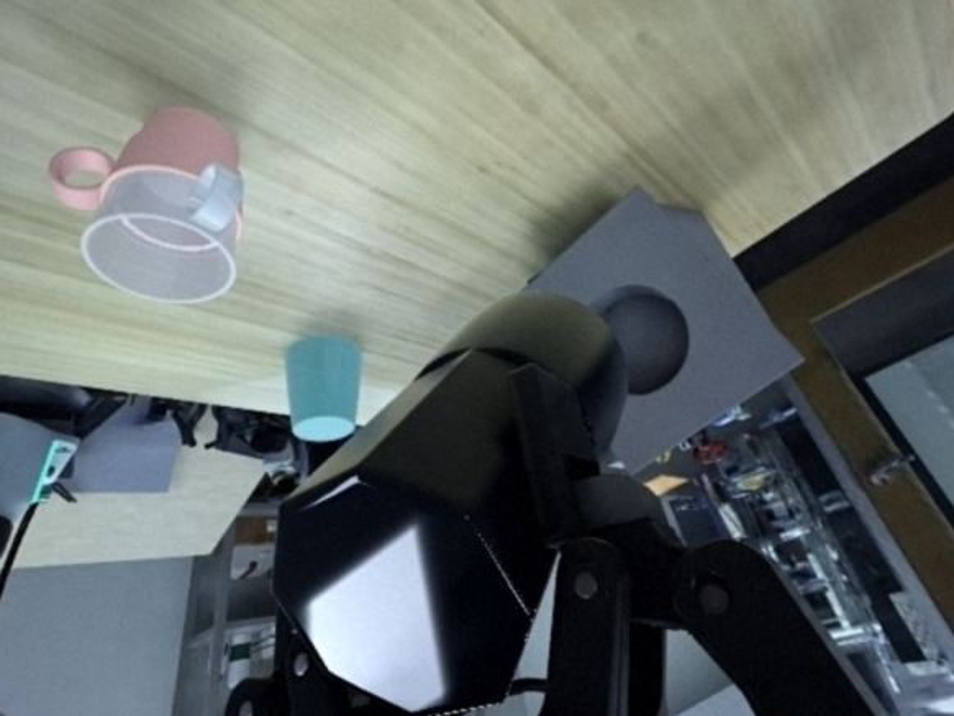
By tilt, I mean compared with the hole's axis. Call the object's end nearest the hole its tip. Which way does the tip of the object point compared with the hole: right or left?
Left
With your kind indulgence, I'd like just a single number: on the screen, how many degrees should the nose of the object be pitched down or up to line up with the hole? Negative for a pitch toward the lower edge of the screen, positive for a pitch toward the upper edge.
-19.0°
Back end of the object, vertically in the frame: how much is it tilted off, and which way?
19.0°, down
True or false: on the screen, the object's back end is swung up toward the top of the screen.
False
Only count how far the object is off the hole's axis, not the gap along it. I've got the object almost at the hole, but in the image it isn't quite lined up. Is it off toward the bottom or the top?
bottom
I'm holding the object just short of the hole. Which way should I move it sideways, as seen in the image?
Right.
